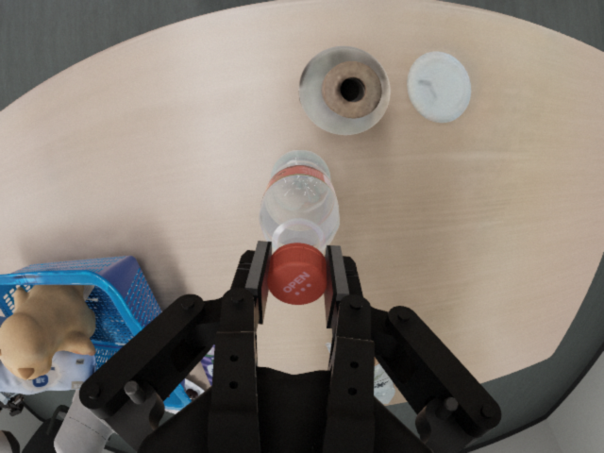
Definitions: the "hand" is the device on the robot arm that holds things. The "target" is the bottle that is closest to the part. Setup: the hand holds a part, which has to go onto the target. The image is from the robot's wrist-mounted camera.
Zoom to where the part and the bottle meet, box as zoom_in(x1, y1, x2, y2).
zoom_in(240, 190, 360, 310)
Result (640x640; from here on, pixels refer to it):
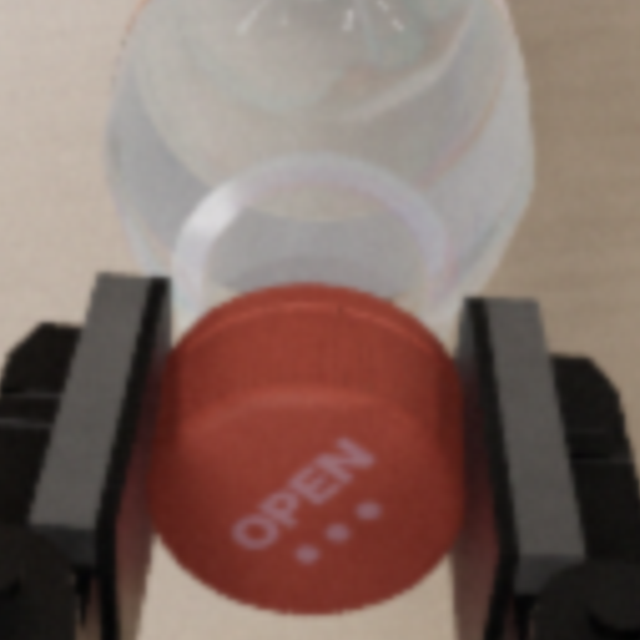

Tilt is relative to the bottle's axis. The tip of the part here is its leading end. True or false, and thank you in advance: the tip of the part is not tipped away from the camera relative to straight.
True

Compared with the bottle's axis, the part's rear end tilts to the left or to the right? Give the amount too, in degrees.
Left, 1°

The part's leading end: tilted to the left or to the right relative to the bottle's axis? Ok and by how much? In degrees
Right, 1°

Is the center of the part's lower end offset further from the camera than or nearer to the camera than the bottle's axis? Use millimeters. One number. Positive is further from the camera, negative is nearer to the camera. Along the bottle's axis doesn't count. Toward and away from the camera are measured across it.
-1.9
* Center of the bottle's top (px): (314, 289)
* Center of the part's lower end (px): (310, 406)
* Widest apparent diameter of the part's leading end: 304 px
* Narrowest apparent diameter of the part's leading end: 231 px
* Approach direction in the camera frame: [0.00, -0.45, 0.90]
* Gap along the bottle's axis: 25.4 mm
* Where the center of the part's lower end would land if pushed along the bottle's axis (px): (314, 274)
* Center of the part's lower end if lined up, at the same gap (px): (311, 422)
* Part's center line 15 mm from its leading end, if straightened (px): (308, 503)
